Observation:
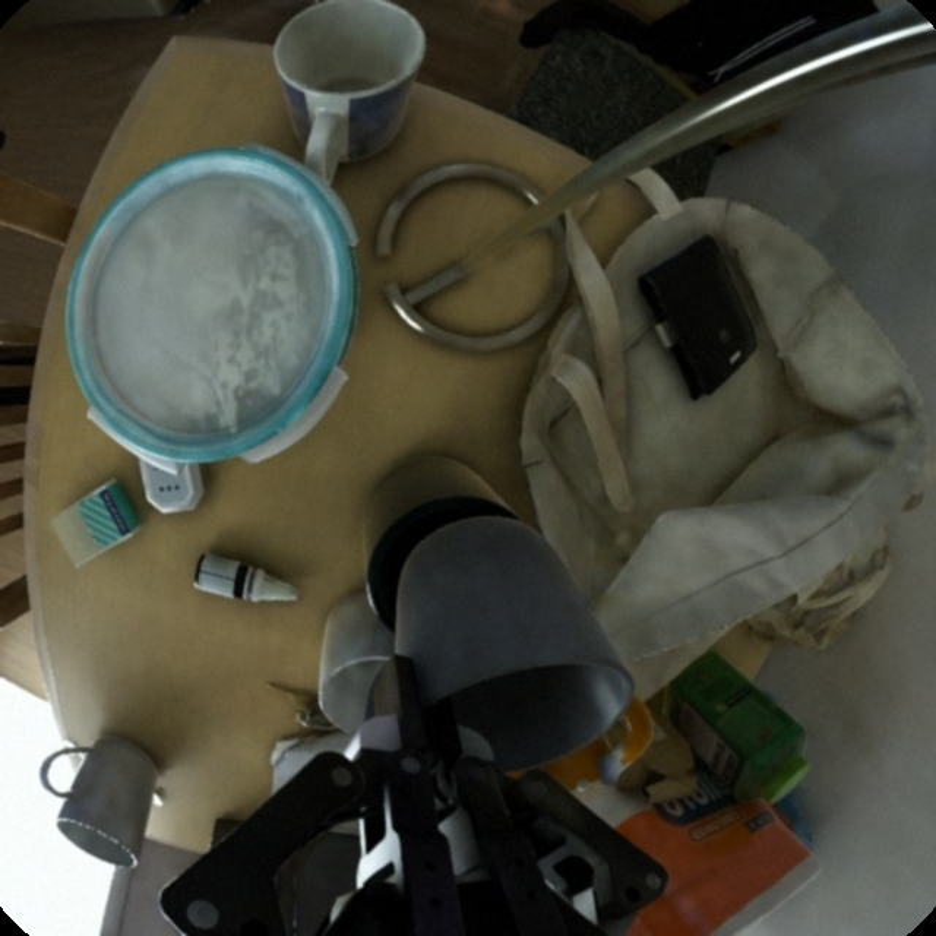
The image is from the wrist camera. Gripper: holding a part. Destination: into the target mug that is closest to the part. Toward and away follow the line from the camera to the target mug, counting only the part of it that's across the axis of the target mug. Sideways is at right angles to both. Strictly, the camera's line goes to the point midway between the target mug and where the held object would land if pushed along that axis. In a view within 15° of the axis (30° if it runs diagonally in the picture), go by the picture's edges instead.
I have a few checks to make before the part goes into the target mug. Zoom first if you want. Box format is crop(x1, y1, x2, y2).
crop(200, 340, 660, 800)
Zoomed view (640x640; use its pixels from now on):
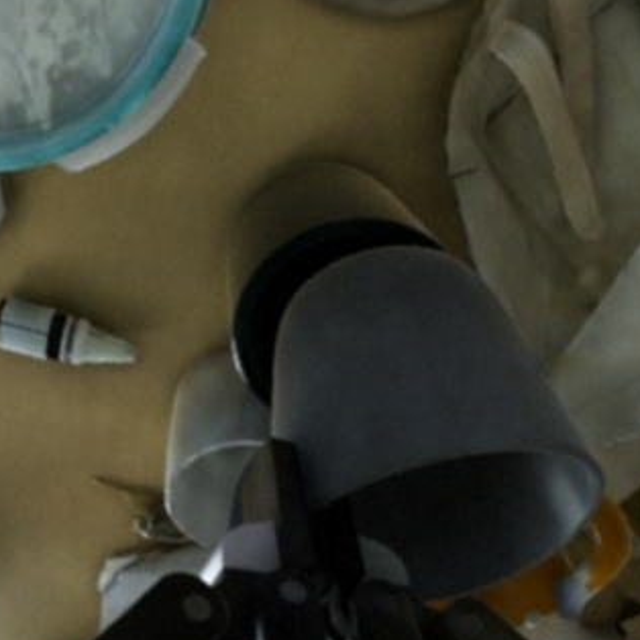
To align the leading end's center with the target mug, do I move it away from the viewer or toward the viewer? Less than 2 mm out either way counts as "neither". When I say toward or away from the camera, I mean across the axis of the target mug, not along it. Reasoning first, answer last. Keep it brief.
Leading end at [387, 331], target mug at [356, 336]
Gap along the axis ≈ 20.3 mm
Pushed straight in, it lands at [373, 306]
Its miss has a component of 20.1 px toward the viewer
Scale that way ≈ 2.23 px/mm
Offset = 20.1 / 2.23 = 9.0 mm
=> Away
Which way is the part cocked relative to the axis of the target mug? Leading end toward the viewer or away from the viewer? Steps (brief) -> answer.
If it were straight, the part would be seen about 33° from end-on
It's seen about 45° from end-on
Its rear end leans 45 - 33 = 12° away from the viewer, so its leading end points toward the viewer
=> Toward
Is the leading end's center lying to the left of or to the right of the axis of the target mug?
Right
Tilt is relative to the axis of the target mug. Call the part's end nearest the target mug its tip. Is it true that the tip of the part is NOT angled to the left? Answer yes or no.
yes
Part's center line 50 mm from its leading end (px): [418, 444]
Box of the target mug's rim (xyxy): [245, 234, 461, 424]
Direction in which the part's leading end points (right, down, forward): [-0.17, -0.48, 0.86]
